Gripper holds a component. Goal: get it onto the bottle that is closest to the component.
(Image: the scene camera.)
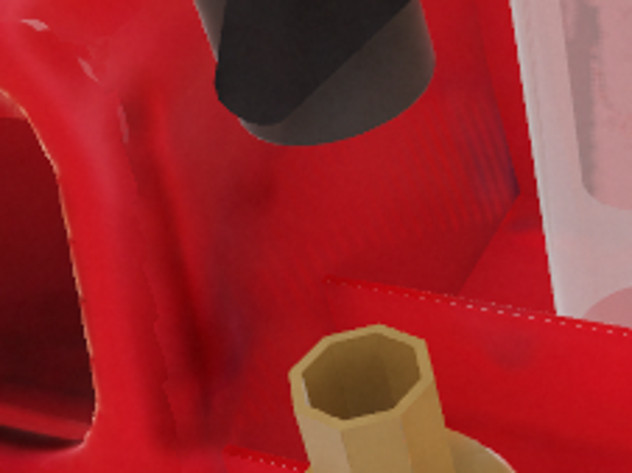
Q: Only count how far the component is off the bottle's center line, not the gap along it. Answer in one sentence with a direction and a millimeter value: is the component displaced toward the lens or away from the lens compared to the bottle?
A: It is displaced 8.5 mm away from the lens.
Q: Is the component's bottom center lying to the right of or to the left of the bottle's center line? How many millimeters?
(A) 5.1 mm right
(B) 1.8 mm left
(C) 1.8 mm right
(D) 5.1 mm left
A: A
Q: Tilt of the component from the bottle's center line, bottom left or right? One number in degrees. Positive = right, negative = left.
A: 4
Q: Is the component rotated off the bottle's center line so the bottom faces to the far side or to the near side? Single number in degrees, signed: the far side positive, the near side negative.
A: -2
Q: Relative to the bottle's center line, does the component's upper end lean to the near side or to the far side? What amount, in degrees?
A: Far side, 2°
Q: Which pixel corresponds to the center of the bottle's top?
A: [361, 375]
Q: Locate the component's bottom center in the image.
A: [337, 90]
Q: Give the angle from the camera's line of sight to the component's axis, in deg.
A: 61°
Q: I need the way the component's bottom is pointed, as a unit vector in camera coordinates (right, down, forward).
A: [0.25, 0.77, 0.59]
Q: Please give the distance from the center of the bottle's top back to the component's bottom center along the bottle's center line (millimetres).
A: 32.5 mm
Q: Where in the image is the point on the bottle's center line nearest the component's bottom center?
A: [300, 144]
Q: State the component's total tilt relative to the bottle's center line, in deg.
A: 4°
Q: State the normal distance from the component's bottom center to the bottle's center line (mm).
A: 9.9 mm
